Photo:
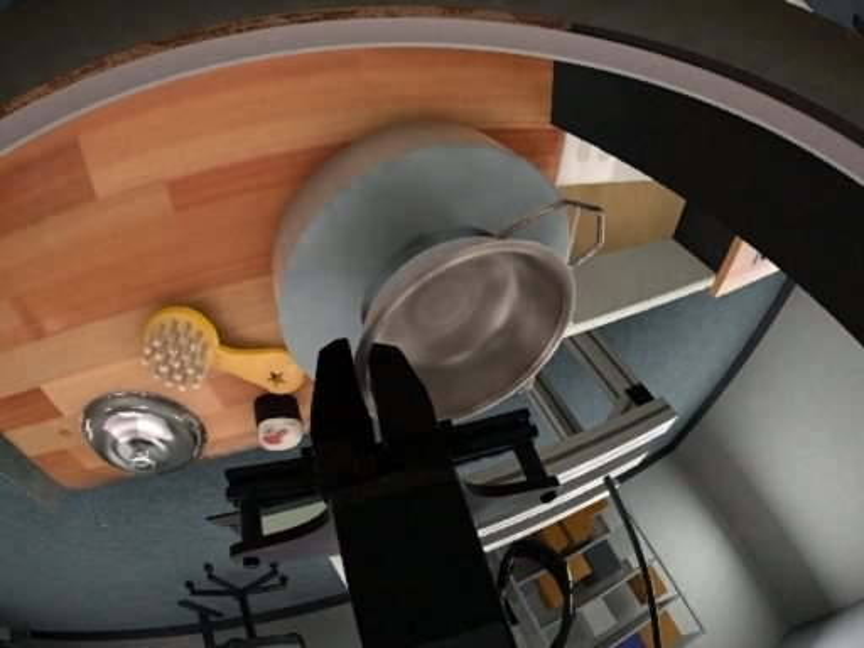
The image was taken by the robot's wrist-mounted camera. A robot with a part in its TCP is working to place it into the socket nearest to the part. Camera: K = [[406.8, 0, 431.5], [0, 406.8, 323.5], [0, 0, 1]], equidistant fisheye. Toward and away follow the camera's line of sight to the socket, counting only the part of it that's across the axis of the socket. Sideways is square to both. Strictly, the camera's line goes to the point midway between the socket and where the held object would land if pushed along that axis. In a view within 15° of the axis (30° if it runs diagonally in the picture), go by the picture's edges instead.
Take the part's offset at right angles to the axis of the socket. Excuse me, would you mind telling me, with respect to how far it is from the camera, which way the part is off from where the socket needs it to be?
Too near the camera
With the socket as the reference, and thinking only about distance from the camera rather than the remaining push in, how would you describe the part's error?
Closer to the camera than the target
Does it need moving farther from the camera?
Yes.
